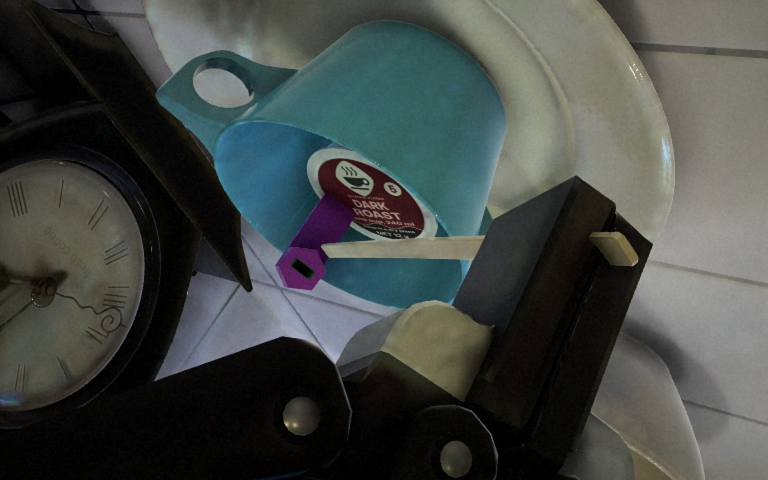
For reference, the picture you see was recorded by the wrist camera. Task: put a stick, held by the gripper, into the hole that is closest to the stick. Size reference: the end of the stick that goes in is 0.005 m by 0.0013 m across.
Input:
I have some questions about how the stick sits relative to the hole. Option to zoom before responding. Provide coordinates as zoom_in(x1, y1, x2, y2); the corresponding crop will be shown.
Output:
zoom_in(260, 180, 360, 280)
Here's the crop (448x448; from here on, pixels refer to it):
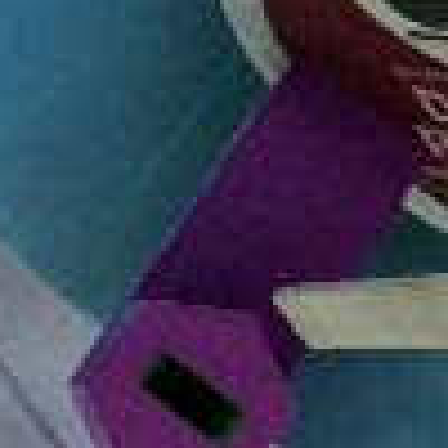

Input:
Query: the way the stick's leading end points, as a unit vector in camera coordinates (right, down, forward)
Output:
[-0.28, 0.01, 0.96]

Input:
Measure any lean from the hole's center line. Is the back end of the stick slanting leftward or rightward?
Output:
It slants rightward.

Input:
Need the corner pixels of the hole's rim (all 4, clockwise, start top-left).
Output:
x=167, y=354, x=240, y=409, x=216, y=441, x=143, y=386

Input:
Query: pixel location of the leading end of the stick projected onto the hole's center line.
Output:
x=192, y=397

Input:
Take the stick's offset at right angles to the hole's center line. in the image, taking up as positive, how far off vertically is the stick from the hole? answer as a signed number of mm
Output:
+5.8 mm

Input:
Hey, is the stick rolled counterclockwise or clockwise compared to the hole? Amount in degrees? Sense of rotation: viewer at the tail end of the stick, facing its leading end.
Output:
Clockwise, 16.3°

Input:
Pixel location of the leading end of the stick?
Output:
x=296, y=317

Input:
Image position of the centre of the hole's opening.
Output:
x=191, y=397

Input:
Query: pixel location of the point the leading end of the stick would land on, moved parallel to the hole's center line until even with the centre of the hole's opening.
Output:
x=295, y=317

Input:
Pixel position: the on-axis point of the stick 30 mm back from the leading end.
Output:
x=397, y=316
